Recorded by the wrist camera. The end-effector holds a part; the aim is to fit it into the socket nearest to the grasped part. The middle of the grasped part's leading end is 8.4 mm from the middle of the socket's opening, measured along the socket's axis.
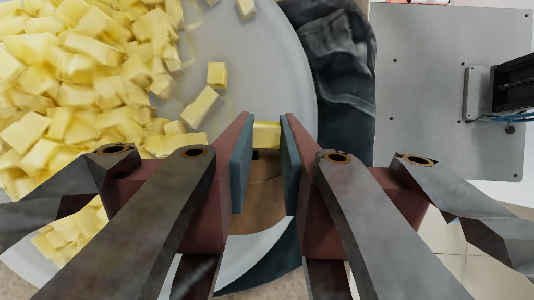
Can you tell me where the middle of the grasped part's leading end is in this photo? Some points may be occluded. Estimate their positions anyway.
(264, 144)
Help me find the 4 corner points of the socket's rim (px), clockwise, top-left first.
(224, 151), (257, 150), (259, 160), (221, 162)
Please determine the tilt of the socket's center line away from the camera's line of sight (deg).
66°
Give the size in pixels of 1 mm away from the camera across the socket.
0.7
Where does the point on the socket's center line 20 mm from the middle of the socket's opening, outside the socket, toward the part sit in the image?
(239, 122)
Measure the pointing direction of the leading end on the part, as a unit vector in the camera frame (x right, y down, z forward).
[-0.08, 0.93, 0.37]
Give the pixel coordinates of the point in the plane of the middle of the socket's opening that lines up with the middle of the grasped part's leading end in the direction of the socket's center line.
(264, 158)
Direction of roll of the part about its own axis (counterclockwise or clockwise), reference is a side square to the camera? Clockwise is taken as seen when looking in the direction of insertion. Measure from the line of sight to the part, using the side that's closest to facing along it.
Counterclockwise
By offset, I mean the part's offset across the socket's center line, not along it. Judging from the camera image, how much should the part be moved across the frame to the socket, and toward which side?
13.6 mm toward the left
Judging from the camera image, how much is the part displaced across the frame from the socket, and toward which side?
13.6 mm toward the right
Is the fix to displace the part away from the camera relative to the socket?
Yes
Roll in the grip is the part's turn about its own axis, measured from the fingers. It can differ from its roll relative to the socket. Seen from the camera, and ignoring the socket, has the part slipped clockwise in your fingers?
No
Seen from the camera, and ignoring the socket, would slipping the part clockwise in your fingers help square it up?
Yes
